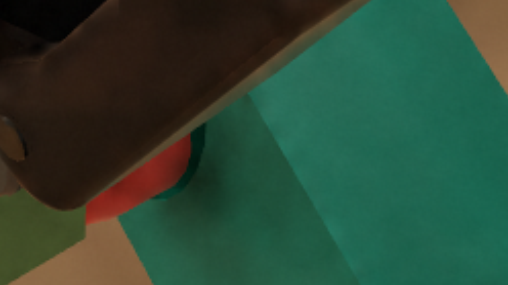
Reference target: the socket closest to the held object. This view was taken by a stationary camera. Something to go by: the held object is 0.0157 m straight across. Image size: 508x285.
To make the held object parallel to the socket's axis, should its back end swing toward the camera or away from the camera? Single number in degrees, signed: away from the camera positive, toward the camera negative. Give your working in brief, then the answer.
Leading end at (148, 140)
10 mm back along its center line: (93, 149)
If it were straight, that would be at (77, 137)
The difference has a component of 13.2 px toward the camera
At about 5.49 px/mm, that's 13.2 / 5.49 = 2.4 mm
Its back end leans asin(2.4 / 10) = 14° that way, so its leading end points away from the camera
Answer: 14
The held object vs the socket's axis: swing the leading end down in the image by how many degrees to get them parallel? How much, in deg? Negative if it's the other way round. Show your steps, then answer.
Leading end at (148, 140)
10 mm back along its center line: (93, 149)
If it were straight, that would be at (77, 137)
The difference has a component of 11.1 px down in the image
At about 9.09 px/mm, that's 11.1 / 9.09 = 1.2 mm
Its back end leans asin(1.2 / 10) = 7° that way, so its leading end points up in the image
Answer: 7
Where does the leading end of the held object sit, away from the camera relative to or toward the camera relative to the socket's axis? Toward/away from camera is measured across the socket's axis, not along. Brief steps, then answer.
Leading end at (148, 140), socket at (159, 125)
Gap along the axis ≈ 4.2 mm
Pushed straight in, it lands at (178, 141)
Its miss has a component of 19.6 px toward the camera
Scale that way ≈ 5.5 px/mm
Offset = 19.6 / 5.5 = 3.6 mm
Answer: Toward
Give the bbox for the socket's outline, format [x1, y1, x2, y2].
[114, 52, 206, 199]
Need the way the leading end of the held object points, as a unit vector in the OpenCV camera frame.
[0.63, -0.07, 0.77]
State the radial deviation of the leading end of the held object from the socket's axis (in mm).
3.9 mm
